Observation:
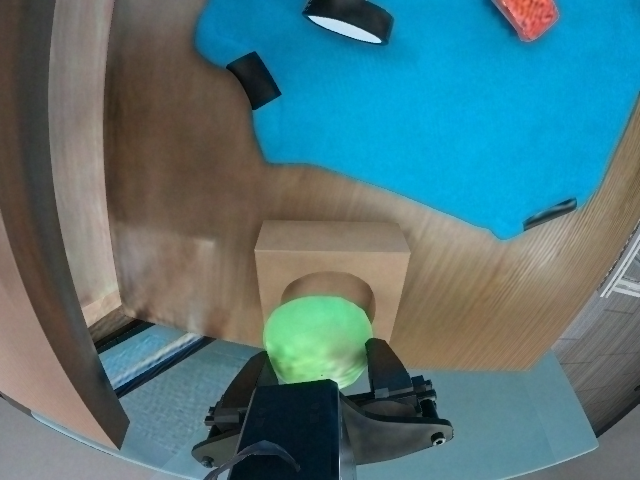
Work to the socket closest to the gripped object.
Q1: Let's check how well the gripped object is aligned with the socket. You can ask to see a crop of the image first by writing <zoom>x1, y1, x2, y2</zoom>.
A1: <zoom>180, 180, 420, 420</zoom>
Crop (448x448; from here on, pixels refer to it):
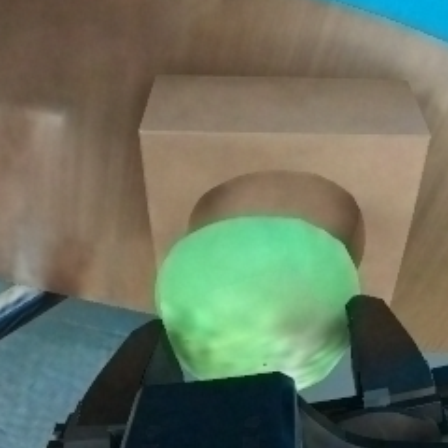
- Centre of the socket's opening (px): [278, 244]
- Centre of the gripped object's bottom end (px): [259, 297]
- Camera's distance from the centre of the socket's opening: 20.6 cm
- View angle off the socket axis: 45°
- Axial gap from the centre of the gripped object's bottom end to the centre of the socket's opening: 29 mm
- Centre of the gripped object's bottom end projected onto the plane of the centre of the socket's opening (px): [260, 232]
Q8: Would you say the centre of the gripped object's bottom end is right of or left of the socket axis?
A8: Left
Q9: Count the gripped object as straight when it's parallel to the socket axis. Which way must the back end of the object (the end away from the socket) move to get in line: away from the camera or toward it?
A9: Away from the camera
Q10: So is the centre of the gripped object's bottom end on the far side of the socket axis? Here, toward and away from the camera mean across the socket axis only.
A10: No
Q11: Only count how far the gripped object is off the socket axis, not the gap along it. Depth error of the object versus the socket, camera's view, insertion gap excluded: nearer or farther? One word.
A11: nearer
